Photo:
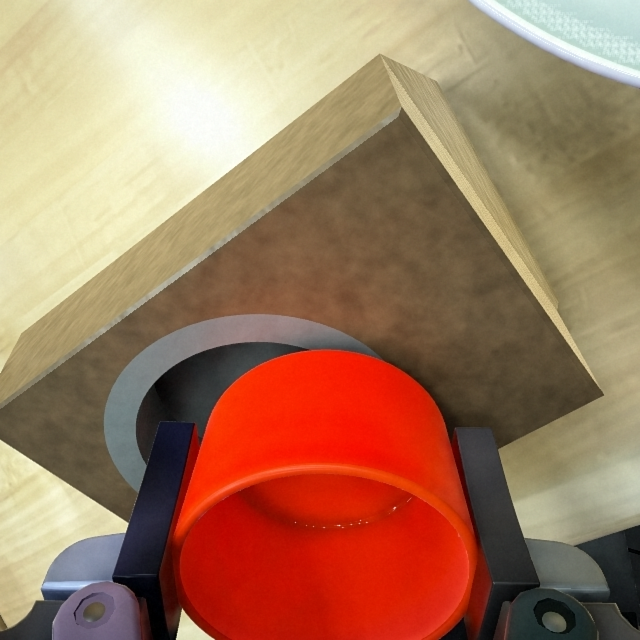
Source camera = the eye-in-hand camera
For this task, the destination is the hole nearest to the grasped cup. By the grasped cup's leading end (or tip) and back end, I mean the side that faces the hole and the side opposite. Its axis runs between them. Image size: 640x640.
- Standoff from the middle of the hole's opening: 4 mm
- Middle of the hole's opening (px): [260, 438]
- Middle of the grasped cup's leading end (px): [325, 441]
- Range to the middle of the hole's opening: 15.1 cm
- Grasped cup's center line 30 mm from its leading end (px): [323, 556]

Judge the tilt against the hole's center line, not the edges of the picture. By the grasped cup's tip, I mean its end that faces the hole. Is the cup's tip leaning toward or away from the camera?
It's leaning away from the camera.
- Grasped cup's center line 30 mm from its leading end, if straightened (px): [333, 564]

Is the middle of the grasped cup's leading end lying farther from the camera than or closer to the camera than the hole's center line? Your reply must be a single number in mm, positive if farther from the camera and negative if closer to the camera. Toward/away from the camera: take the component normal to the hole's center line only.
-3
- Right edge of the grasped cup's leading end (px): [441, 444]
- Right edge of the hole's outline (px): [382, 437]
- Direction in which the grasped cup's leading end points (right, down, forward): [0.02, -0.52, 0.85]
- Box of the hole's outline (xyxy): [135, 342, 382, 517]
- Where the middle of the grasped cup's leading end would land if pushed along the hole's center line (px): [325, 429]
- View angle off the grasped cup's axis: 41.7°

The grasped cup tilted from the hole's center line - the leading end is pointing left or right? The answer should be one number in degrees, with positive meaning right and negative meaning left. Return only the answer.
3.5

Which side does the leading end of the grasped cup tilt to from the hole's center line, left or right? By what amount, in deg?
Right, 3.5°
